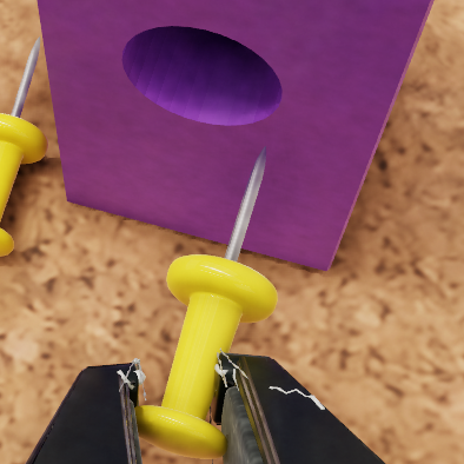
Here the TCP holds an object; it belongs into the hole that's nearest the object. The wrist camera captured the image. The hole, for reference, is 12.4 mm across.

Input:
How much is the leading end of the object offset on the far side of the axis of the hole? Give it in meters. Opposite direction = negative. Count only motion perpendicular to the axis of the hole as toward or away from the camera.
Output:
0.002
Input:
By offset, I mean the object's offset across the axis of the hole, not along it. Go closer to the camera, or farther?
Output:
Closer.
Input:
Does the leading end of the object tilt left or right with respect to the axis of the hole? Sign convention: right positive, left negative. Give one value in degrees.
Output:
1
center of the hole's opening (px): (200, 78)
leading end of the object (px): (265, 145)
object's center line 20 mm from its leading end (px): (189, 393)
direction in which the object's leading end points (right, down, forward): [0.31, -0.86, 0.39]
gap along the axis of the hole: 0.003 m
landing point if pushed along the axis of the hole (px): (275, 113)
